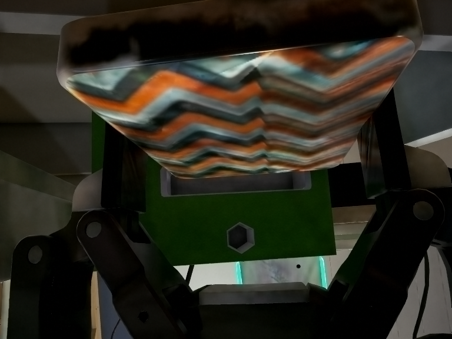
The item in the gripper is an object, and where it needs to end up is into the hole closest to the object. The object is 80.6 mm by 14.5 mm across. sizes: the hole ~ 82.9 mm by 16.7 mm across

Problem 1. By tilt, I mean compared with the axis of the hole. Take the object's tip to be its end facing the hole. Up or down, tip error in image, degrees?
Down 5°
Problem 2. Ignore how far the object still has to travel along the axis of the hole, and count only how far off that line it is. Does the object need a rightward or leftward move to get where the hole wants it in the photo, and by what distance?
Leftward, 6 mm
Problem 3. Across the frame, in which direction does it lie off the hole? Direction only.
right
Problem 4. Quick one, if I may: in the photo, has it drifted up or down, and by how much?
Up, 4 mm
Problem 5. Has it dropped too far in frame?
No
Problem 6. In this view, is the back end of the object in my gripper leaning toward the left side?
Yes
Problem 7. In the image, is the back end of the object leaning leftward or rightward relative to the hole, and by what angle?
Leftward, 13°
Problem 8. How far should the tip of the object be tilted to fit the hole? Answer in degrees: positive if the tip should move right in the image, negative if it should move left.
-13°
